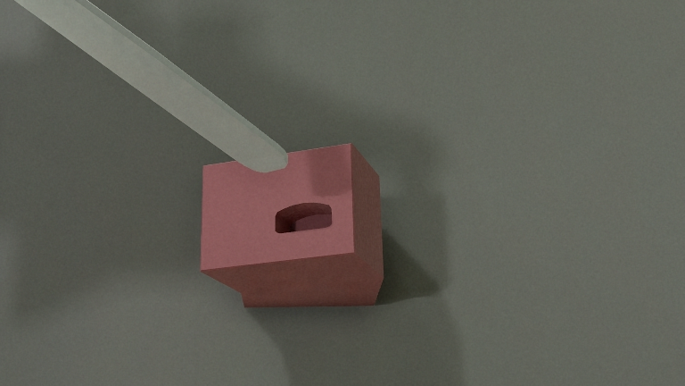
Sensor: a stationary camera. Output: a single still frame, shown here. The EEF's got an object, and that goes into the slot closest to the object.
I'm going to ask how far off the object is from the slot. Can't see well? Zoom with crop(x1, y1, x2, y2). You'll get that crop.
crop(140, 30, 410, 300)
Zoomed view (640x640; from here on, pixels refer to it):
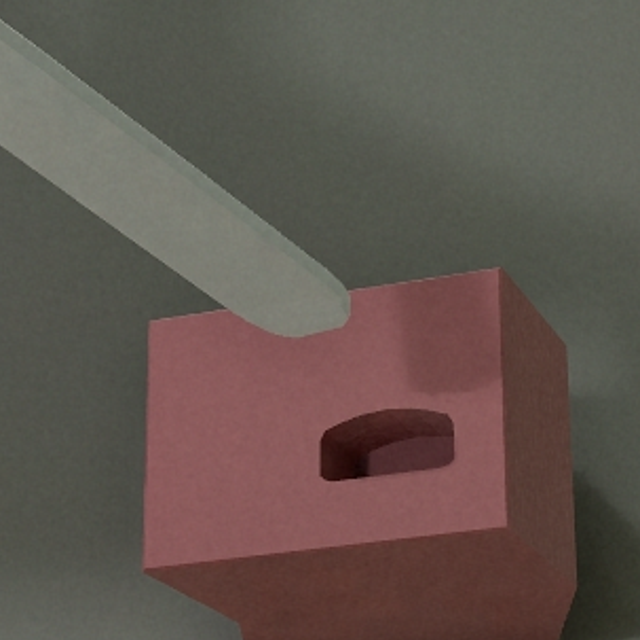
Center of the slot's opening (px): (386, 441)
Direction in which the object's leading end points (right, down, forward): [0.49, 0.38, 0.78]
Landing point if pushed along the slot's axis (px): (420, 412)
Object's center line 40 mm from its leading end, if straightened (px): (140, 158)
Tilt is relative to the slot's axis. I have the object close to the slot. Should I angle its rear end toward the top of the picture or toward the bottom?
Bottom
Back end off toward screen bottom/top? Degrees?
Toward screen top, 5.7°
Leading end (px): (320, 321)
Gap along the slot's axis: 29.7 mm
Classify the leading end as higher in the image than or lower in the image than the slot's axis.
Higher
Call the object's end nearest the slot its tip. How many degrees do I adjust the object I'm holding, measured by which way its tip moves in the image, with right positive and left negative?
-11.5°
